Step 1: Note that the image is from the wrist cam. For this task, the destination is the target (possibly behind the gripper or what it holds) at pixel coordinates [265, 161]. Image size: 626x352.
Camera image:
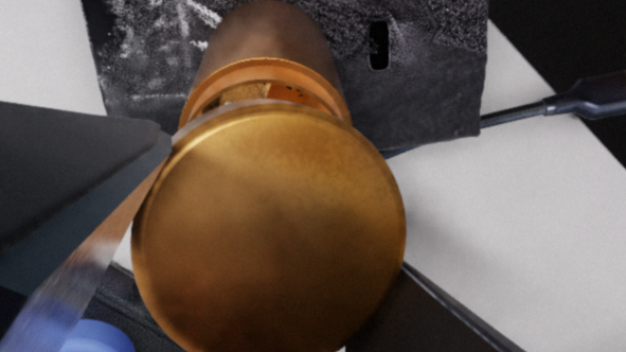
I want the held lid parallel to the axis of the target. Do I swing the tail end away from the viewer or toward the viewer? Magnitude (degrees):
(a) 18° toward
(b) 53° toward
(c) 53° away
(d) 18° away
d
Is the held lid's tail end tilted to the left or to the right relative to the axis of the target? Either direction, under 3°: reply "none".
Right
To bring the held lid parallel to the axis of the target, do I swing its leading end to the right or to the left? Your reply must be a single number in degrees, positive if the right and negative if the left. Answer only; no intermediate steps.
10
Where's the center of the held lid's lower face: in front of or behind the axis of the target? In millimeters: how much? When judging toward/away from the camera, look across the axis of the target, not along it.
In front, 3.8 mm
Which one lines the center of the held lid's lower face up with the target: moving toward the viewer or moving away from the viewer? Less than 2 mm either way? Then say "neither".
Away
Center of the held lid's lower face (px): [262, 223]
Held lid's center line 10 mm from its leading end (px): [276, 245]
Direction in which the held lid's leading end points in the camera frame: [-0.21, -0.20, 0.96]
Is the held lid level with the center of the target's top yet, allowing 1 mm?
No
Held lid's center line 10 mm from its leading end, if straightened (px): [261, 269]
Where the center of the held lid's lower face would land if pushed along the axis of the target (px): [265, 141]
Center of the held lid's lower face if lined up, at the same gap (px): [262, 247]
